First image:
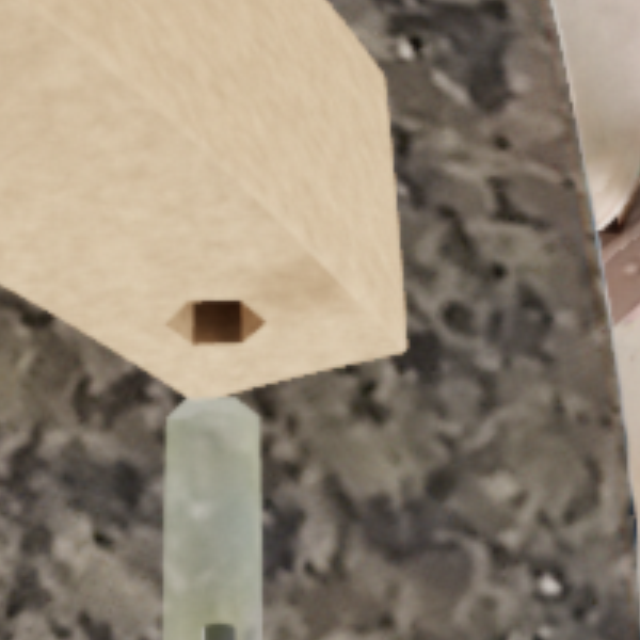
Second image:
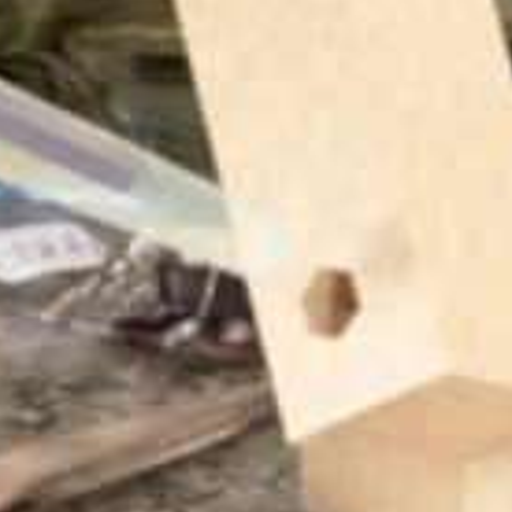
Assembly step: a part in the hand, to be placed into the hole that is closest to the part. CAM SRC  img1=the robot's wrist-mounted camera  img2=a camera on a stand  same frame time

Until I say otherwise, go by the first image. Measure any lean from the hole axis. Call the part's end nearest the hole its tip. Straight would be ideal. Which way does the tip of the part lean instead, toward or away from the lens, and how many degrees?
Away from the lens, 5°
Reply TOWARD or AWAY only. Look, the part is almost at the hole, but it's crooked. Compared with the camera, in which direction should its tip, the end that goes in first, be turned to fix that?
TOWARD
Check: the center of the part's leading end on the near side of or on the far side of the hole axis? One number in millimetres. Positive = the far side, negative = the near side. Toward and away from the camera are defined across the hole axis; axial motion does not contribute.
-3.8
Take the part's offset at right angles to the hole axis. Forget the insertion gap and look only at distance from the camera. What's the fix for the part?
Move it away from the camera.
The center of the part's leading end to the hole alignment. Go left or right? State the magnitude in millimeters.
0.2 mm right
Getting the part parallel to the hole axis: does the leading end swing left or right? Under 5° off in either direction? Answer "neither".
neither
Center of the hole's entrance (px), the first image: (215, 323)
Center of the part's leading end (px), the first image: (212, 415)
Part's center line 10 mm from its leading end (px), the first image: (212, 514)
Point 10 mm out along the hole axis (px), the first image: (215, 411)
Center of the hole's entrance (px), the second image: (329, 303)
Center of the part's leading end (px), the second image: (263, 248)
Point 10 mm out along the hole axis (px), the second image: (273, 287)
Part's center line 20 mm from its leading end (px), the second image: (125, 188)
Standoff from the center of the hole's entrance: 12.4 mm
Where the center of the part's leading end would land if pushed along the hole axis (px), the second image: (334, 270)
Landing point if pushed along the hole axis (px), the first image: (213, 302)
